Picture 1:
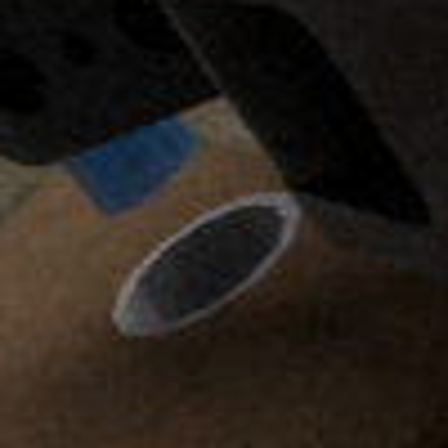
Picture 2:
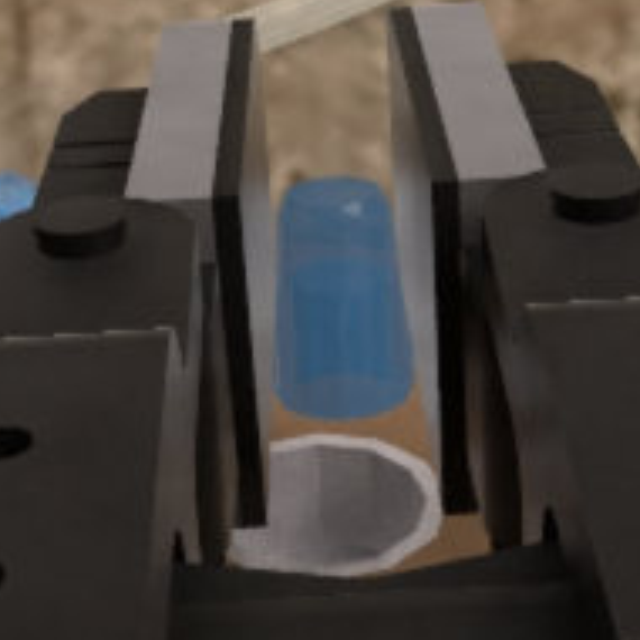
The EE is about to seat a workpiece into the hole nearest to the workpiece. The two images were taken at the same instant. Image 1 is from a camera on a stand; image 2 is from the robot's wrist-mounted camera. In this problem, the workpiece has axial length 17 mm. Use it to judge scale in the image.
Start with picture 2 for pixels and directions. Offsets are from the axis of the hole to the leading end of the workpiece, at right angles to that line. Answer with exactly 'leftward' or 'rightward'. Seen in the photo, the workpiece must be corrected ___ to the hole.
leftward
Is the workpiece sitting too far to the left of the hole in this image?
No
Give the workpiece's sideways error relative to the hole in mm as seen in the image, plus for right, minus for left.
+2.3 mm
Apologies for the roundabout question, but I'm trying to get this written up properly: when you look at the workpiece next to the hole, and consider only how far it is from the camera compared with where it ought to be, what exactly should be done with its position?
Move it closer to the camera
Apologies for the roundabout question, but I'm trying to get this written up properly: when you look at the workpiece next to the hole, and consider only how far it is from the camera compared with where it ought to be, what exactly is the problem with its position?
It's too far from the camera
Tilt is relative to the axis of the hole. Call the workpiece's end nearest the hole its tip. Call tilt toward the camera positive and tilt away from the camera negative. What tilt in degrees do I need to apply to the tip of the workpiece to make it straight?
-7.7°
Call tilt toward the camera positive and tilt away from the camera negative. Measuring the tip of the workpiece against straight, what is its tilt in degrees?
+7.7°
